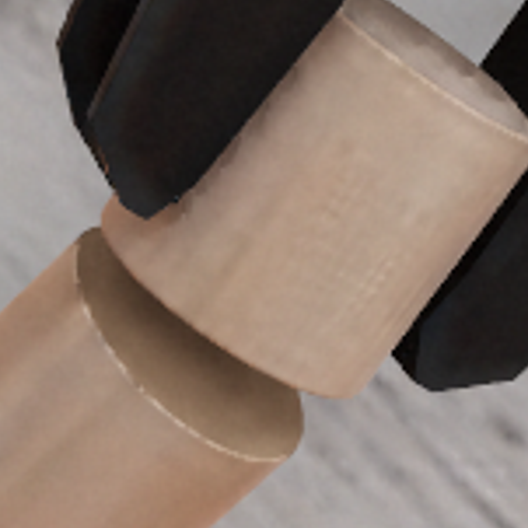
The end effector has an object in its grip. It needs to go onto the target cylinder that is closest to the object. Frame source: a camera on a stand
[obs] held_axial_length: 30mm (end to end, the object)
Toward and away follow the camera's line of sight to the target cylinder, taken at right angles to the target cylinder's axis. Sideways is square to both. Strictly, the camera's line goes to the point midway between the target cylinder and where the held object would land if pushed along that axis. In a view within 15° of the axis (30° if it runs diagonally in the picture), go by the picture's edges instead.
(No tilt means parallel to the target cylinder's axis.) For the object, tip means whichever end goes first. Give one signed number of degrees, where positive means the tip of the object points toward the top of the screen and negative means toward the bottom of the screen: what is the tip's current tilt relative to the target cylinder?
-11

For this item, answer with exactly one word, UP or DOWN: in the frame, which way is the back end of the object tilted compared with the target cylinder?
UP

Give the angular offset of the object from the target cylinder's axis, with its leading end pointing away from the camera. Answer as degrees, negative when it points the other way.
-10

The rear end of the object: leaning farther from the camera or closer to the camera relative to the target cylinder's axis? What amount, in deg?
Farther, 10°

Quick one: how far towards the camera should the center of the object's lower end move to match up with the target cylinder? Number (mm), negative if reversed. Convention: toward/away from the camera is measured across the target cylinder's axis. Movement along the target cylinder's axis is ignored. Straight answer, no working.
-0.2
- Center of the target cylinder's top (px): [193, 339]
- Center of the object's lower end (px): [229, 305]
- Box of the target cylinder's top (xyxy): [76, 222, 306, 461]
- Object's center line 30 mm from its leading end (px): [418, 45]
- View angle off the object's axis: 75°
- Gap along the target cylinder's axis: 5.2 mm
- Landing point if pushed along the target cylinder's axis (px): [192, 339]
